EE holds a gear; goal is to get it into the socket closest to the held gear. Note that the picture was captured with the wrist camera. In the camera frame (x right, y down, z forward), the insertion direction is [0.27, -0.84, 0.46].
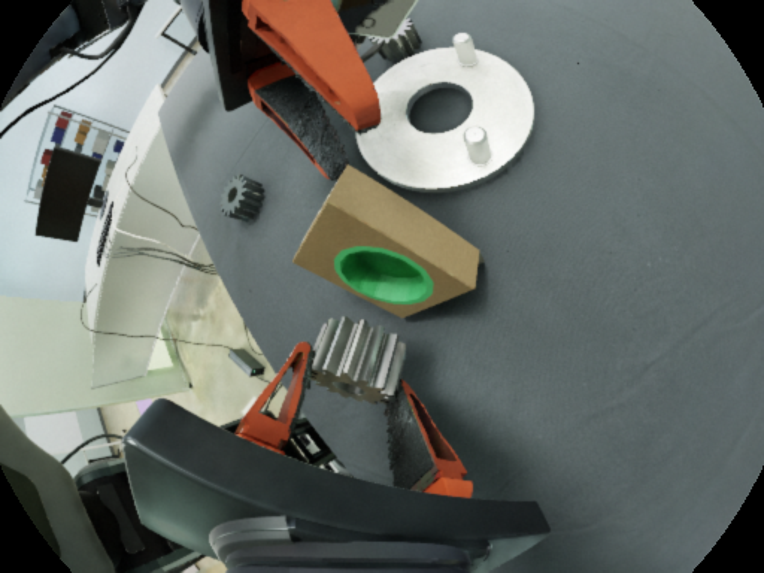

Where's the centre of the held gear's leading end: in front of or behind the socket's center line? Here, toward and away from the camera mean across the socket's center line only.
Behind

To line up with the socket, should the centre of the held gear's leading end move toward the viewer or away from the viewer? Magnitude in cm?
Toward, 1.10 cm

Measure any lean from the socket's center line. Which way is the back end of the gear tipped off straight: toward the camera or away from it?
The back end is tipped toward the camera.

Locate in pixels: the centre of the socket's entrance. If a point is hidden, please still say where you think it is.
[382, 279]

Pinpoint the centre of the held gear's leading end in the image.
[364, 340]

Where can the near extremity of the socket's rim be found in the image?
[390, 255]

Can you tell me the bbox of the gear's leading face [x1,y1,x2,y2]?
[323, 316, 406, 359]

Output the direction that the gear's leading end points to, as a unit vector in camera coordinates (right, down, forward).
[0.25, -0.78, 0.58]

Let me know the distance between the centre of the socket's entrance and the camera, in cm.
14.2 cm

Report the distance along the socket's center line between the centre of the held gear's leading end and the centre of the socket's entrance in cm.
2.92 cm

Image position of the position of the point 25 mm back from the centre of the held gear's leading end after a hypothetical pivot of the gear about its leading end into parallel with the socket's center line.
[348, 389]

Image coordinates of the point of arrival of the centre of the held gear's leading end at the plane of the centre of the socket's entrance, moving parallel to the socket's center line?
[380, 289]
